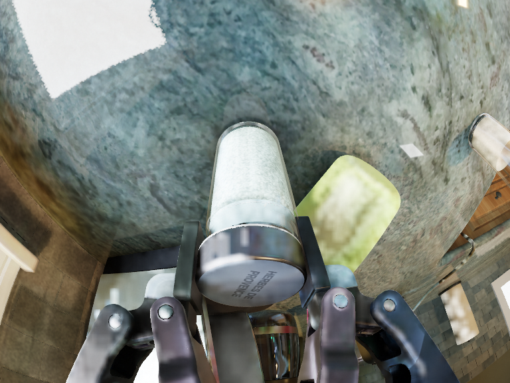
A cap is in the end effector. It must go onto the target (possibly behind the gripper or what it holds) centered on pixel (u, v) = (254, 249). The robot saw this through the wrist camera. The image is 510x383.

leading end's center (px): [250, 258]
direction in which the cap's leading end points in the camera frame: [-0.05, -0.63, 0.77]
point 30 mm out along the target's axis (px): [258, 315]
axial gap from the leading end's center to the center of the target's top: 4.3 mm
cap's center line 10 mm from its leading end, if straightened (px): [251, 279]
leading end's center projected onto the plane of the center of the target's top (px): [249, 249]
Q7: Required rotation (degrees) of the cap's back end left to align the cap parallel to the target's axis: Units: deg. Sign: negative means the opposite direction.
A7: 0
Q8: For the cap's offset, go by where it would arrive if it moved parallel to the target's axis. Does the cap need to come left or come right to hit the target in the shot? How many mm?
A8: Right, 2.0 mm
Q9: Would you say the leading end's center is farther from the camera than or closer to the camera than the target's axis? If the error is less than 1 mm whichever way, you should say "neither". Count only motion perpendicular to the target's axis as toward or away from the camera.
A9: neither
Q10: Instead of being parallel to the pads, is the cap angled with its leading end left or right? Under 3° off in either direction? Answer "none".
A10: none
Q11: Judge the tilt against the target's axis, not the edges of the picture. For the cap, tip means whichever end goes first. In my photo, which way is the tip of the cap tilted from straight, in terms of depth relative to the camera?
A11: Away from the camera
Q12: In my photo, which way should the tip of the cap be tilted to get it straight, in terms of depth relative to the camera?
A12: Toward the camera
